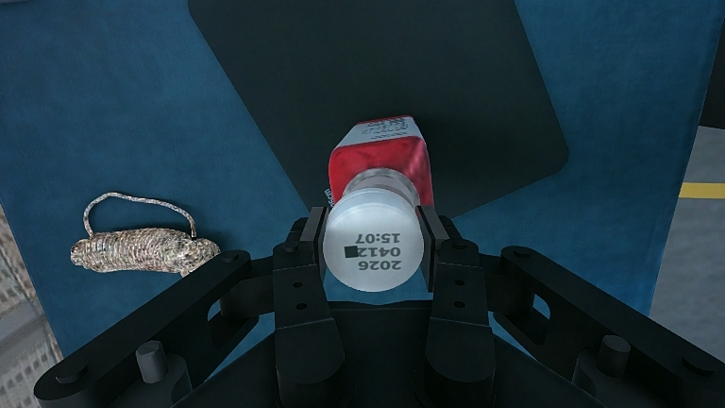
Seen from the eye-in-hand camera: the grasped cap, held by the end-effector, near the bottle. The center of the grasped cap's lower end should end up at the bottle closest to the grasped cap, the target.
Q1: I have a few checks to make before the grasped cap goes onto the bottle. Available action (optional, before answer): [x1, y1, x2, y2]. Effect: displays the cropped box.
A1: [270, 130, 440, 300]
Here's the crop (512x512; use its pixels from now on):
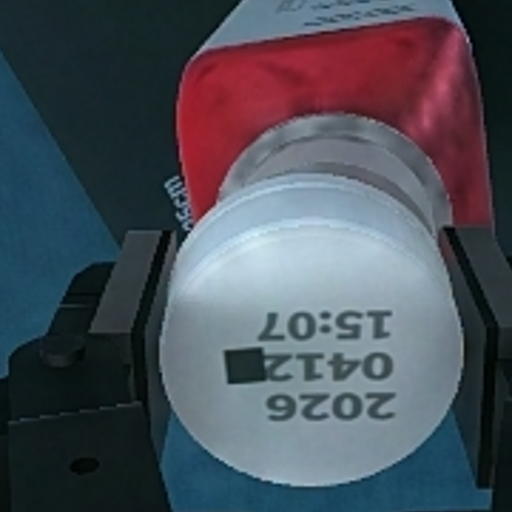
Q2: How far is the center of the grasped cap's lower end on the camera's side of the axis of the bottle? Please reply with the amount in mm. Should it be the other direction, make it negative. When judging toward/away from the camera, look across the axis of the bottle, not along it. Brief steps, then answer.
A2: Leading end at (308, 304), bottle at (328, 268)
Gap along the axis ≈ 12.2 mm
Pushed straight on, it lands at (313, 272)
Its miss has a component of 6.7 px farther from the camera
Scale that way ≈ 6.04 px/mm
Offset = 6.7 / 6.04 = 1.1 mm
Final answer: -1.1
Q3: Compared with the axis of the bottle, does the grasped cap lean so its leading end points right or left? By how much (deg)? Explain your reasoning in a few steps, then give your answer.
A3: Leading end at (308, 304)
10 mm back along its center line: (310, 338)
If it were straight, that would be at (303, 334)
The difference has a component of 7.3 px right
At about 7.45 px/mm, that's 7.3 / 7.45 = 1.0 mm
Its tail end leans asin(1.0 / 10) = 6° that way, so its leading end points left
Final answer: 6° left
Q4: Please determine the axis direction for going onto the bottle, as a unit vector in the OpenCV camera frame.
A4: [0.09, -0.33, 0.94]
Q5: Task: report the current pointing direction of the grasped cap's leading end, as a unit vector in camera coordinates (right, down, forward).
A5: [0.00, -0.38, 0.92]
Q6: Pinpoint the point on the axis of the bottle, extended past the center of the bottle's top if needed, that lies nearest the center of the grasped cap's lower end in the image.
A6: (323, 299)
